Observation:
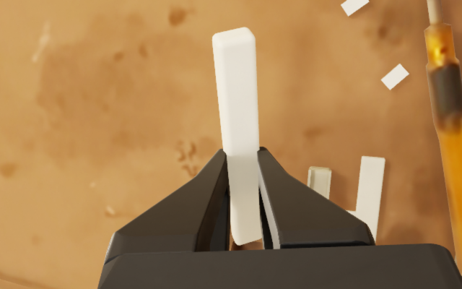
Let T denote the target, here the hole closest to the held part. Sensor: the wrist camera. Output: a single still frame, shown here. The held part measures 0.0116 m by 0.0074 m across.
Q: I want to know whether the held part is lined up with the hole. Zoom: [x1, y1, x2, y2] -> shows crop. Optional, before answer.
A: [170, 119, 340, 289]
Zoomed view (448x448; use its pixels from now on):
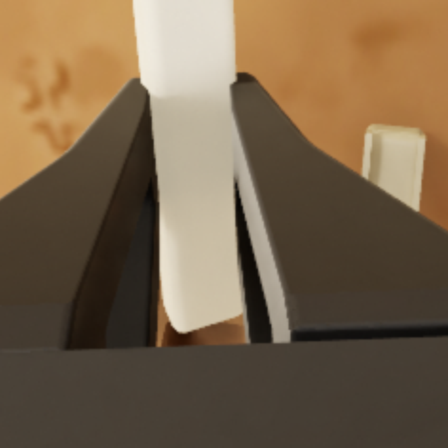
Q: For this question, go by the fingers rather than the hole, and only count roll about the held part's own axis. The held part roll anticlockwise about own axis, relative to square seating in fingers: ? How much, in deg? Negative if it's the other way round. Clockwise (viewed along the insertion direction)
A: 18.4
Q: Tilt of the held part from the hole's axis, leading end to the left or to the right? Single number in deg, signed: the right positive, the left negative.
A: 1.3
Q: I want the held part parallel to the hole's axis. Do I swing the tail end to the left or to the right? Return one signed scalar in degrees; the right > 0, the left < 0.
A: 1.3
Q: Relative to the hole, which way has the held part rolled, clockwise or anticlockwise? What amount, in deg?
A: 29.2 degrees anticlockwise
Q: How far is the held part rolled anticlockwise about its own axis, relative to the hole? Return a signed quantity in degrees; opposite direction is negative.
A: 29.2
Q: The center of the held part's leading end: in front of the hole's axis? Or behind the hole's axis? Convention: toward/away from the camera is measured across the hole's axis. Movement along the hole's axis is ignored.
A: In front
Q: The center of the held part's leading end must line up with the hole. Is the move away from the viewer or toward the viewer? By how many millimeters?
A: 3.4 mm away
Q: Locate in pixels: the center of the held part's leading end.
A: (204, 311)
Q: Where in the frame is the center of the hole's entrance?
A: (204, 344)
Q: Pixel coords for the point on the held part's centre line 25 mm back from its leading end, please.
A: (196, 199)
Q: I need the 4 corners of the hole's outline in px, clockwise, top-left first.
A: (167, 315), (250, 326), (241, 374), (156, 362)
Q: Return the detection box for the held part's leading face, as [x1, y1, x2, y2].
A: [164, 286, 244, 336]
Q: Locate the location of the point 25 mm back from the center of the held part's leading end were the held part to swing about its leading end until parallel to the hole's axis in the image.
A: (200, 201)
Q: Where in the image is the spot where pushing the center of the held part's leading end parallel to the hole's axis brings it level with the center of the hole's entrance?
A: (206, 361)
